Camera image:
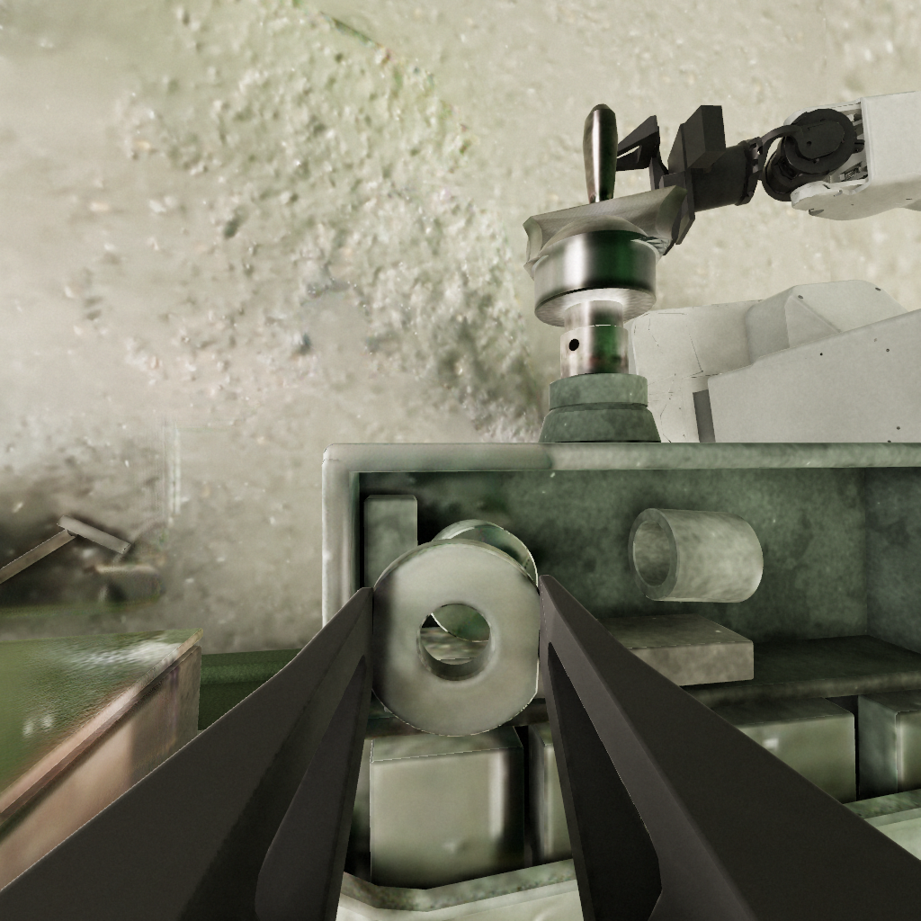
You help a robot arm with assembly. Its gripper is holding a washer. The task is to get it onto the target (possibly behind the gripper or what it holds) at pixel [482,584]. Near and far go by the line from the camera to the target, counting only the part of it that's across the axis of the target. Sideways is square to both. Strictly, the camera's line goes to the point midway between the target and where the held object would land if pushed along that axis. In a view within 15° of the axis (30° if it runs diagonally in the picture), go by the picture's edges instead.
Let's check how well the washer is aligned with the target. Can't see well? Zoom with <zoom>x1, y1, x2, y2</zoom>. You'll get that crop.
<zoom>290, 450, 650, 810</zoom>
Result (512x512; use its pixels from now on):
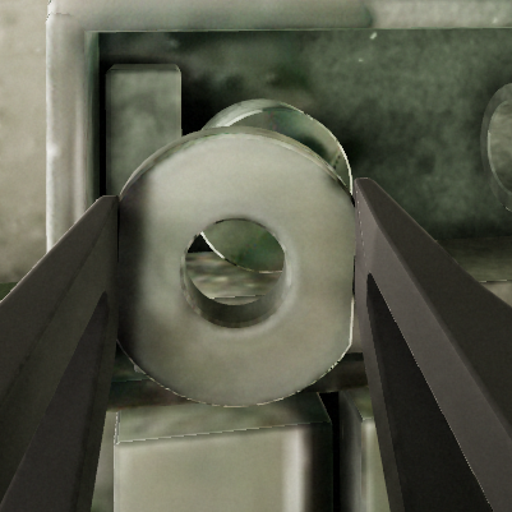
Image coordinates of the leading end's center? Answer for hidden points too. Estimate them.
(235, 255)
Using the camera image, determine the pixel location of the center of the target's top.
(273, 191)
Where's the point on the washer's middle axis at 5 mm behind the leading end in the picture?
(234, 267)
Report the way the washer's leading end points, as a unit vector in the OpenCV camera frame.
[-0.01, -0.05, 1.00]
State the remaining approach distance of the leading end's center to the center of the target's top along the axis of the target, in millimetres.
42 mm
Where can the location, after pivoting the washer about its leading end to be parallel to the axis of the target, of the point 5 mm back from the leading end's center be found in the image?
(238, 265)
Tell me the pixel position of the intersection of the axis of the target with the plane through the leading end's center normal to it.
(317, 251)
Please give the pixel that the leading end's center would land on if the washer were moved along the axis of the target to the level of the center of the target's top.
(212, 192)
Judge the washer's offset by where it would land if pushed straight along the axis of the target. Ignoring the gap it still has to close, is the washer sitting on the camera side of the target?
Yes
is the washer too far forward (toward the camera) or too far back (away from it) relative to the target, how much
too far forward, 7 mm
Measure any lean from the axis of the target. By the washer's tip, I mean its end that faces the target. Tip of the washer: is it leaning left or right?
Right.
